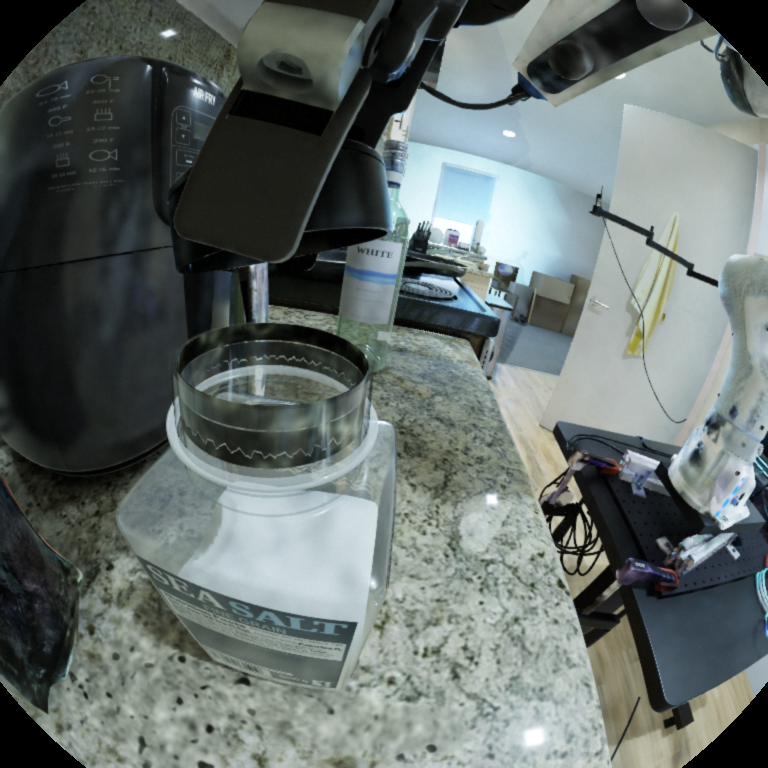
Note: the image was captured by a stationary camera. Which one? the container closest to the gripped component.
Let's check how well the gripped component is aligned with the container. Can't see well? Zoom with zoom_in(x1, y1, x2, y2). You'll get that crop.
zoom_in(70, 50, 470, 450)
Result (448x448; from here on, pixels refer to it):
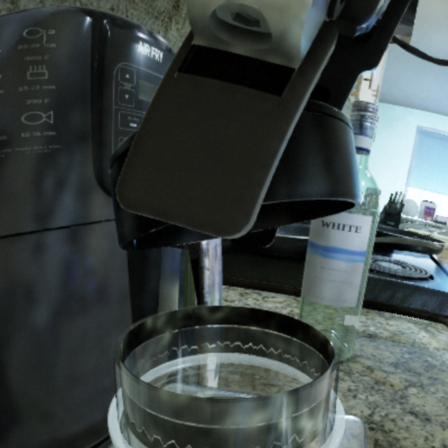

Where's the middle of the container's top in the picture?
(227, 340)

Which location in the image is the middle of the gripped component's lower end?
(241, 224)

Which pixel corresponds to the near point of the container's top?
(224, 404)

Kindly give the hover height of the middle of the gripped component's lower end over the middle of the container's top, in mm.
23 mm

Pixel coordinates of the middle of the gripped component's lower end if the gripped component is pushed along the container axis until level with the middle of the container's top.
(233, 319)

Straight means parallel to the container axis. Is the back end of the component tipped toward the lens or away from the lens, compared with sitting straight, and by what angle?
Away from the lens, 13°

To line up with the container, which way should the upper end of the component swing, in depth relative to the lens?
Toward the lens

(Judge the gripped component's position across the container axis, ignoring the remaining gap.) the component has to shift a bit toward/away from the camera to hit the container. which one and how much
toward, 13 mm

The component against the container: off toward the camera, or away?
away

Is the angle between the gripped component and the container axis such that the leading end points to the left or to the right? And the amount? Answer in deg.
Right, 14°

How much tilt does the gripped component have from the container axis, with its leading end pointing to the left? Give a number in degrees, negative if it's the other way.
-14

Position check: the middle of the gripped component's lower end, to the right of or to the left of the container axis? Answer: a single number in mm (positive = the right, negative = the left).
+1

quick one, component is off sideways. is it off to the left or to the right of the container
to the right
